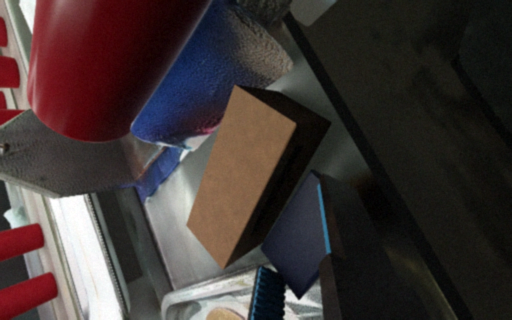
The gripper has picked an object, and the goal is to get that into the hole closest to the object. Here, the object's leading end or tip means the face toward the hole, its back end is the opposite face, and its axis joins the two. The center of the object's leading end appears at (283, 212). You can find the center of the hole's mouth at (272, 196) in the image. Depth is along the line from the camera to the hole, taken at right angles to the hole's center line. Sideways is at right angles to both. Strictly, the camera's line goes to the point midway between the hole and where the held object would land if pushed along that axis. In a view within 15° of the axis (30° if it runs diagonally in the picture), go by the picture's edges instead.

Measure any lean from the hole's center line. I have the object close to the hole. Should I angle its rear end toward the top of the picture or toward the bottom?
Top
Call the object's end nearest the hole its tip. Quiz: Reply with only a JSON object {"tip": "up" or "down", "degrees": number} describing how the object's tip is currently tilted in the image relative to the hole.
{"tip": "up", "degrees": 6}
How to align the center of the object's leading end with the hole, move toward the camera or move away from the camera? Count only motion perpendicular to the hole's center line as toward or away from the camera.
toward
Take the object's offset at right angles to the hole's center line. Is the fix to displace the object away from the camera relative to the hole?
No
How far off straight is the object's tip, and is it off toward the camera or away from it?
5°, away from the camera
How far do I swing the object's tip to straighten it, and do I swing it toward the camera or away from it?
5°, toward the camera
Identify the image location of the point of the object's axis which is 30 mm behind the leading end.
(321, 256)
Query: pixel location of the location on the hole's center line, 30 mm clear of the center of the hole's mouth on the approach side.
(316, 233)
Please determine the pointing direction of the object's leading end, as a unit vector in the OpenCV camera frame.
[-0.59, -0.61, 0.53]
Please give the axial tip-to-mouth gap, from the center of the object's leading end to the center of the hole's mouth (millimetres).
8.7 mm
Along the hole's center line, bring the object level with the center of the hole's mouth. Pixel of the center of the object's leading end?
(272, 203)
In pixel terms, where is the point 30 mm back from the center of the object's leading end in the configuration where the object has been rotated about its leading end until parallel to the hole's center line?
(326, 251)
